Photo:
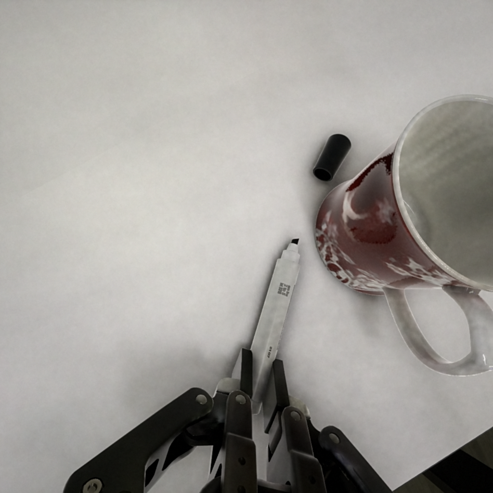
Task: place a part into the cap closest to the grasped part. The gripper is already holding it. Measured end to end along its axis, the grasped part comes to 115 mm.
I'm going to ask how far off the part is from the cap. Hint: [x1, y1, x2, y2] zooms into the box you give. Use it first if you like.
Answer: [220, 140, 390, 310]
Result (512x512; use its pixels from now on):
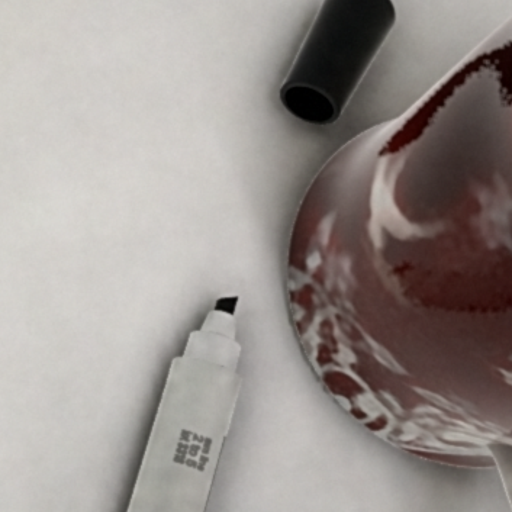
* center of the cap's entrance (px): [308, 103]
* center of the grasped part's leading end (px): [230, 295]
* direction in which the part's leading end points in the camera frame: [0.31, -0.92, 0.25]
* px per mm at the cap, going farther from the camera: 2.3
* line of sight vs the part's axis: 71°
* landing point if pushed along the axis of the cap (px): [328, 116]
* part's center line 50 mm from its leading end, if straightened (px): [129, 478]
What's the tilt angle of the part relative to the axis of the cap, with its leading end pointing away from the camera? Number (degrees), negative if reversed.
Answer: 1
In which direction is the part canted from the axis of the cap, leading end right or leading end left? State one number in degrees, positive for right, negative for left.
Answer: -12
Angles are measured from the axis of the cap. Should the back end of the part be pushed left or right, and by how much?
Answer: Left, 12°
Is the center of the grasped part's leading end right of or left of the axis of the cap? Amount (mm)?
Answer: right, 6.0 mm
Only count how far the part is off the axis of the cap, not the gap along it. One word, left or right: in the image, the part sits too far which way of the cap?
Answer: right
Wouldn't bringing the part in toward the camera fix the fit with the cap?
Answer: Yes
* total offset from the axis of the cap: 6.1 mm
